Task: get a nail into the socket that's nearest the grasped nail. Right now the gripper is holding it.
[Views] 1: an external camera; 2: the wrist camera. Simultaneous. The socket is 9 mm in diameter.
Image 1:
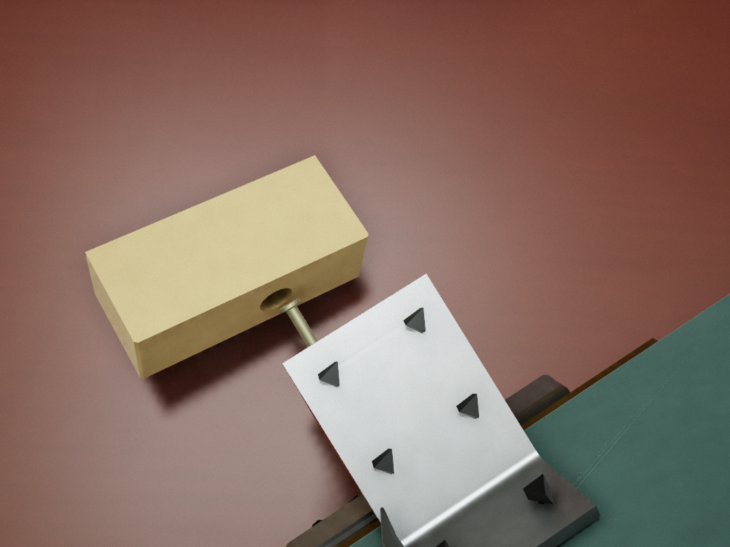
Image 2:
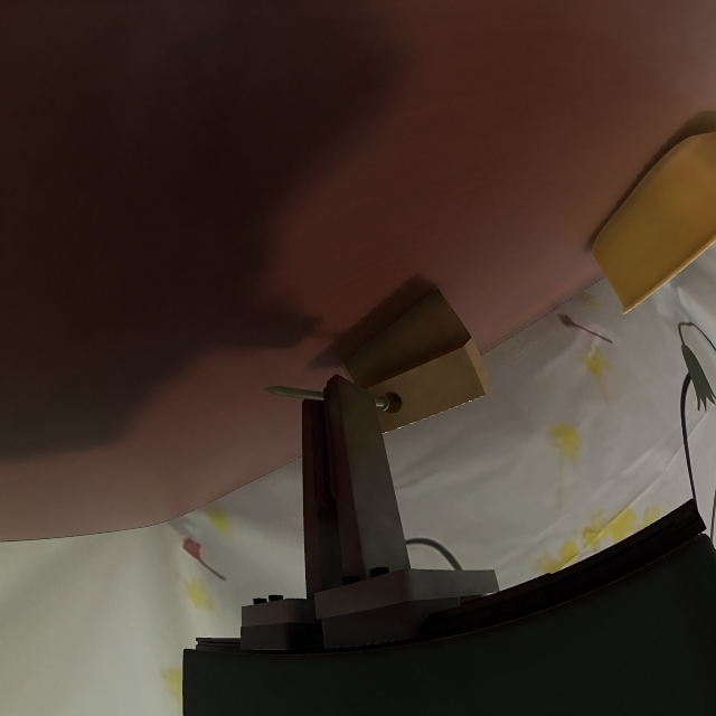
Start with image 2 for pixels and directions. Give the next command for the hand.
Swing the nail's back end 17° right and 18° down in the image, pivoting on its leading end. Shift the nail 3 mm right. Then slide it straight in.
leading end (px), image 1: [288, 304]
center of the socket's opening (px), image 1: [276, 299]
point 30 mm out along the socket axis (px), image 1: [337, 398]
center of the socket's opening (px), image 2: [391, 402]
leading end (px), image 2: [383, 403]
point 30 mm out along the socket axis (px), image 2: [362, 428]
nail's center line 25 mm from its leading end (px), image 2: [342, 398]
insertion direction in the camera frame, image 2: [0.40, -0.18, 0.90]
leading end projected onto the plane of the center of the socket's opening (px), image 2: [385, 401]
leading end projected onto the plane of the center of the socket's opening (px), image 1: [284, 297]
